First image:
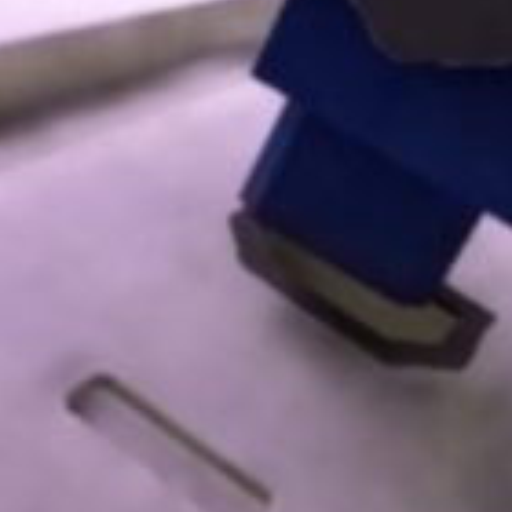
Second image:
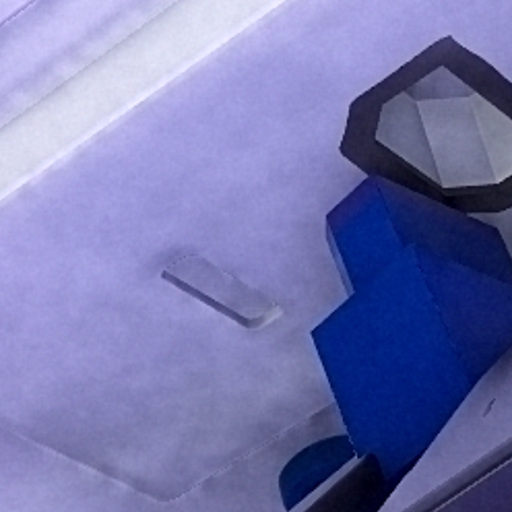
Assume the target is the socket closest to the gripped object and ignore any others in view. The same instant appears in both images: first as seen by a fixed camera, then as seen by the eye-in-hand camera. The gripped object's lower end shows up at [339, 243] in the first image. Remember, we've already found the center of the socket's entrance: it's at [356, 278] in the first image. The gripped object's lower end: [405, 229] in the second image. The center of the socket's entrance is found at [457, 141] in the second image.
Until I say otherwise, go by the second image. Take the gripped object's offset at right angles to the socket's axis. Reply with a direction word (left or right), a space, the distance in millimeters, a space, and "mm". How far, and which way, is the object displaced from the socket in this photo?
left 6.6 mm

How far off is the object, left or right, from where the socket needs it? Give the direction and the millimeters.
6.6 mm left

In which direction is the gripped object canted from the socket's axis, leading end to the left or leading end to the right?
left

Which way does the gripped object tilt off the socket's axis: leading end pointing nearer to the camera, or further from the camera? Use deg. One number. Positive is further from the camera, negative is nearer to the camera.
1

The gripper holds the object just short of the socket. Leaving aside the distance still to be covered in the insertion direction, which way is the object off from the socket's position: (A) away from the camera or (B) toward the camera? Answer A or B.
A
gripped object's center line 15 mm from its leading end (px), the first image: [430, 77]
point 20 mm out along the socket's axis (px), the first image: [456, 79]
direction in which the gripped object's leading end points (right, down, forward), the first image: [-0.46, 0.83, 0.33]
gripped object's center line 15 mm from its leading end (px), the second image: [462, 364]
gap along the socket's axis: 6.1 mm
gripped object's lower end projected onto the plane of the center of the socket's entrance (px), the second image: [389, 176]
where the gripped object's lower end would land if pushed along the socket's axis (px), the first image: [310, 303]
